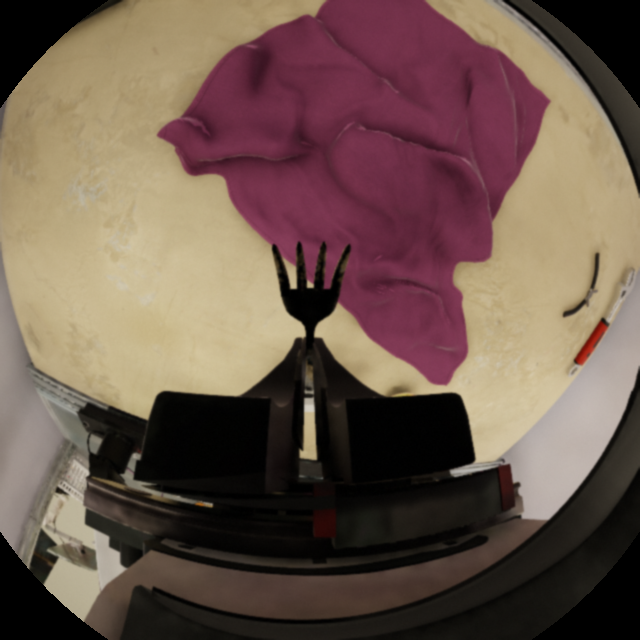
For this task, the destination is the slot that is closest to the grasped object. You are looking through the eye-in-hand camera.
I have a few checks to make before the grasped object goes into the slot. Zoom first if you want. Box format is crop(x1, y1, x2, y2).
crop(260, 350, 360, 450)
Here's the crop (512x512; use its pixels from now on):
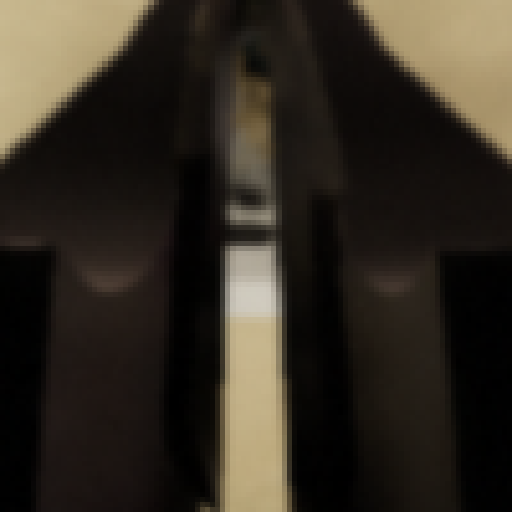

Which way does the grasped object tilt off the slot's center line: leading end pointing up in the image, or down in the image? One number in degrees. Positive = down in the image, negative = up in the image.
-3

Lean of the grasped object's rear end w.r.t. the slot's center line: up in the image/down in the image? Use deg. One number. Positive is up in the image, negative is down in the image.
-3

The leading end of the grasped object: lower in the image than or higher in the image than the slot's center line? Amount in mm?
higher, 4.8 mm

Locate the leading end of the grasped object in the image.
[253, 209]

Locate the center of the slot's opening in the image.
[244, 233]

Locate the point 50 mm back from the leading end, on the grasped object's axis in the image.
[254, 144]

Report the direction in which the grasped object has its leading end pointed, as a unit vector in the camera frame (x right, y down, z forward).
[-0.04, 0.46, 0.89]

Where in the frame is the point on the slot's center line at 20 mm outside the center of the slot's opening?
[244, 206]

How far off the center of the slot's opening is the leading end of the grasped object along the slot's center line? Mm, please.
Hard to tell when looking along the axis: about 0 to 7 mm. A look from the side would help.

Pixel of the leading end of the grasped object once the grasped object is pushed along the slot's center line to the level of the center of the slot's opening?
[253, 209]

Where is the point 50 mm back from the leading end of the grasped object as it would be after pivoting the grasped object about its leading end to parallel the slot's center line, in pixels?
[256, 127]

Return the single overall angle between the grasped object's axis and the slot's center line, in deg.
3°
